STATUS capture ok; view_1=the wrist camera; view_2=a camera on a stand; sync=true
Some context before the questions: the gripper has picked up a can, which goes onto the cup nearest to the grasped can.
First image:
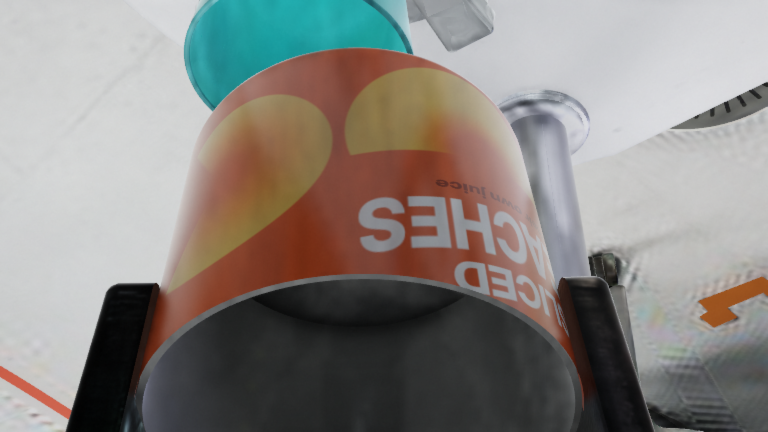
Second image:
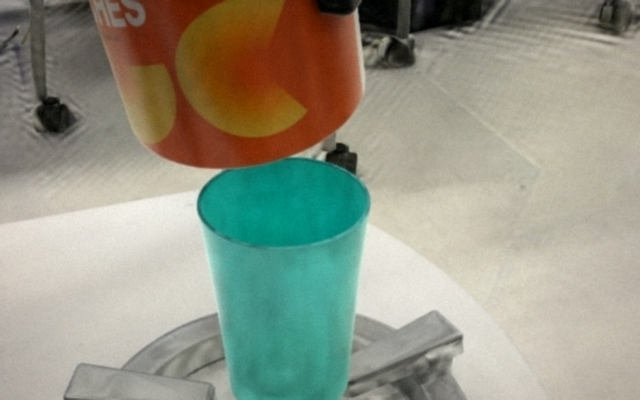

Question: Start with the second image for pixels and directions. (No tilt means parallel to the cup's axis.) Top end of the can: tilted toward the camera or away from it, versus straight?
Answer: Toward

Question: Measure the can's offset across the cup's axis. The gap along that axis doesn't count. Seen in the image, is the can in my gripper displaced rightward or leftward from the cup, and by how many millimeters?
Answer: Leftward, 9 mm

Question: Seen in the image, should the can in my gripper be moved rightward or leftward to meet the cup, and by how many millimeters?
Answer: Rightward, 9 mm

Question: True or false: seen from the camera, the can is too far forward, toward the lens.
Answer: False

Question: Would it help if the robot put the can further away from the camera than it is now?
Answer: No

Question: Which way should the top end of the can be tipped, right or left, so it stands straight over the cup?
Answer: It should be tipped right.

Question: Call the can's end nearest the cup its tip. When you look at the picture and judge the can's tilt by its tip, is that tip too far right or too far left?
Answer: The tip is too far right.

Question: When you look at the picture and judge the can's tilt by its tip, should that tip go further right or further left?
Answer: The tip should go further left.
